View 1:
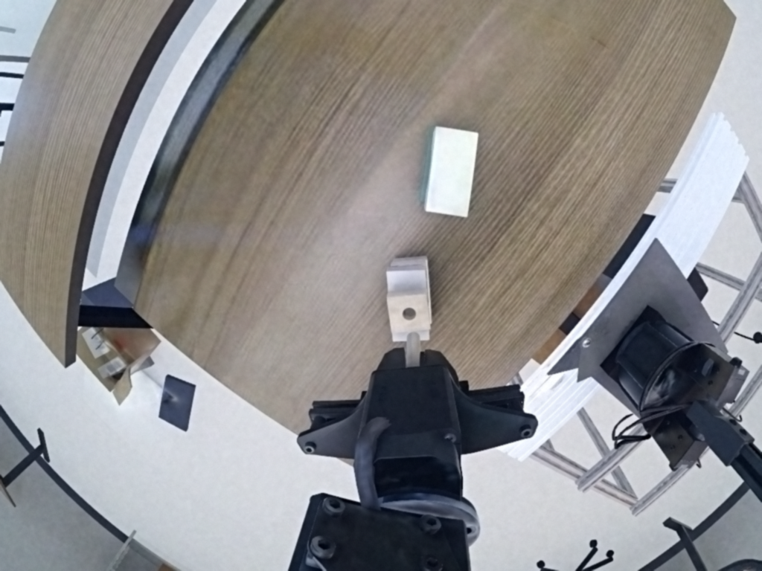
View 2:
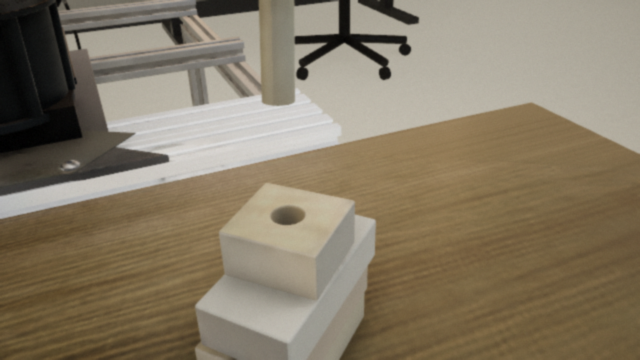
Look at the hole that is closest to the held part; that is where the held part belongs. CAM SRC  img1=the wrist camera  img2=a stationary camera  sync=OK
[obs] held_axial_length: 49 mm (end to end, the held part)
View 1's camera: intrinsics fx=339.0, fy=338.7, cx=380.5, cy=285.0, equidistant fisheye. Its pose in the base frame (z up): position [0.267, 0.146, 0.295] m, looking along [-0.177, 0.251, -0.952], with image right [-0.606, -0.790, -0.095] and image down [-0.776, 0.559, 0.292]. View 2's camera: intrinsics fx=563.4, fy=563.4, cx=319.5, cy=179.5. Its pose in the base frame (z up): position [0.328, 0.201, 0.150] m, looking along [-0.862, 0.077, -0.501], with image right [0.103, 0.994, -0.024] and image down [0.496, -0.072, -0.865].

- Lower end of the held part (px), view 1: (413, 337)
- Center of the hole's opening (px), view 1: (409, 314)
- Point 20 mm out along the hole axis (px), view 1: (408, 324)
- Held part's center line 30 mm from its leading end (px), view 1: (414, 365)
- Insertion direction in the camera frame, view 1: [0.10, -0.29, 0.95]
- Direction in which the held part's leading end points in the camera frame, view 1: [0.06, -0.41, 0.91]
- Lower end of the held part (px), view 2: (278, 101)
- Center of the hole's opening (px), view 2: (287, 214)
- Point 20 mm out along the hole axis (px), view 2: (283, 152)
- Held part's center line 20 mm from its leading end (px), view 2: (276, 23)
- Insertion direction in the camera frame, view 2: [0.02, 0.87, 0.50]
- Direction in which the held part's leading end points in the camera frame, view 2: [-0.01, 0.92, 0.39]
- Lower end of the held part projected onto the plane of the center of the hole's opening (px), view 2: (285, 205)
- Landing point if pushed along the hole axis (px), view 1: (413, 318)
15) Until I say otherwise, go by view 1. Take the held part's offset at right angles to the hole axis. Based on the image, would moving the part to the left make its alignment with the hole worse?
No
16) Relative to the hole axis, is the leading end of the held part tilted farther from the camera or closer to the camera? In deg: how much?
Closer, 7 degrees
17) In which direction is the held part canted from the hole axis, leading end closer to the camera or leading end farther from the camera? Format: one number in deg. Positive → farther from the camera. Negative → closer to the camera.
-7
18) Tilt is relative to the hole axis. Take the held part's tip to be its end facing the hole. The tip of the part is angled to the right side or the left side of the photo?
It is angled to the left side.
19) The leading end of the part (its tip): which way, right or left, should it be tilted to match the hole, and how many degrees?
Right, 2°
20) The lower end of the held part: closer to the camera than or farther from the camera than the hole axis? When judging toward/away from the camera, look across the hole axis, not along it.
Farther
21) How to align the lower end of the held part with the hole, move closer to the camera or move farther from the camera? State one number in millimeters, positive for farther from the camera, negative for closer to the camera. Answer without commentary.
-3.5
